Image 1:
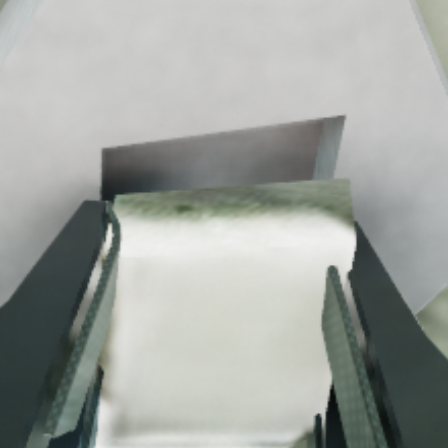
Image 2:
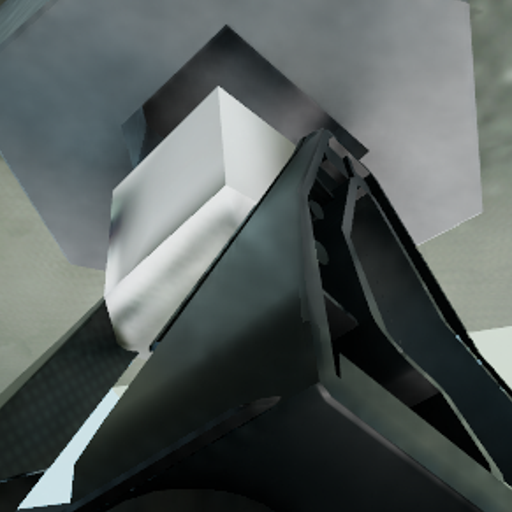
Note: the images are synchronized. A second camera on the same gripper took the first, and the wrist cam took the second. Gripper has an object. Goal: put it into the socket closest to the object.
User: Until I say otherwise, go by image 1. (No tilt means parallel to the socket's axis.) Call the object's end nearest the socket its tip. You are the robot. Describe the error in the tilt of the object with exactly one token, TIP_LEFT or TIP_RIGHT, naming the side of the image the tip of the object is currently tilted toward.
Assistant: TIP_RIGHT

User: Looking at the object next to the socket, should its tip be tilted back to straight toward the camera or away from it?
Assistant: Its tip should be tilted back toward the camera.
